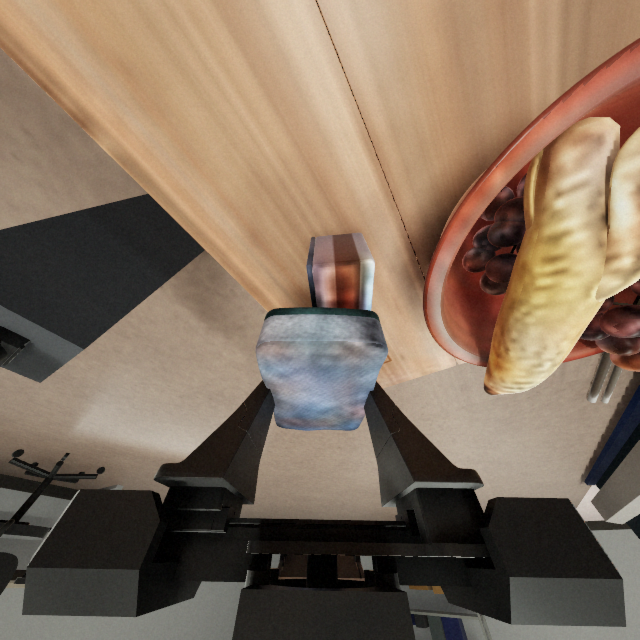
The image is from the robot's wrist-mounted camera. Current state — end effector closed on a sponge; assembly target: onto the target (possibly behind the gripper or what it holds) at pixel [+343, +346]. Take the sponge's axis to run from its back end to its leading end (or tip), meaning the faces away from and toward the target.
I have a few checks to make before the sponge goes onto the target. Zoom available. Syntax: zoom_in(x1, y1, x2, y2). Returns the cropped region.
zoom_in(170, 210, 450, 490)
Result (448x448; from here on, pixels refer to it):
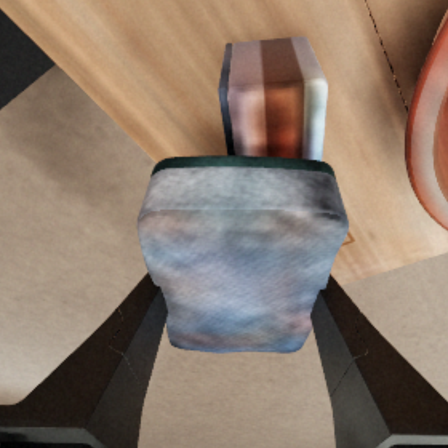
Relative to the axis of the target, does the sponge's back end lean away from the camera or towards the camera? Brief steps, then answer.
If it were straight, the sponge would be seen about 51° from end-on
It's seen about 54° from end-on
Its back end leans 54 - 51 = 3° away from the camera, so its leading end points towards the camera
Answer: away
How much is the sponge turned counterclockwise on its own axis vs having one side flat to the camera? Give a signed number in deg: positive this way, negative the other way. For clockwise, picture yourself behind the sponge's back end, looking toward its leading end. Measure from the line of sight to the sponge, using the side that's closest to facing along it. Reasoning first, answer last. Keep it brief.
Across its leading end, its midline runs from (167,244) to (312,247)
Square to the camera, that would run from (167,244) to (313,247)
So it's rolled about 0°
Answer: 0
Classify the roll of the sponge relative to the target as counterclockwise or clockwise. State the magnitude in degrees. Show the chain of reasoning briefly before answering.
Across its leading end, its midline runs from (167,244) to (312,247)
Matched to the target, that would run from (169,249) to (313,242)
So it's rolled about 7° clockwise
Answer: clockwise, 7 degrees
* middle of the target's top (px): (277,218)
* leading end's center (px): (240,246)
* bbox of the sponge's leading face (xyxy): [146, 151, 337, 304]
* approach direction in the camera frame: [0.02, -0.63, 0.78]
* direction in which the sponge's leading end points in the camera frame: [0.01, -0.67, 0.74]
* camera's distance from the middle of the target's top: 16.4 cm
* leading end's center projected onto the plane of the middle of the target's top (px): (240,222)
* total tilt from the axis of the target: 3 degrees
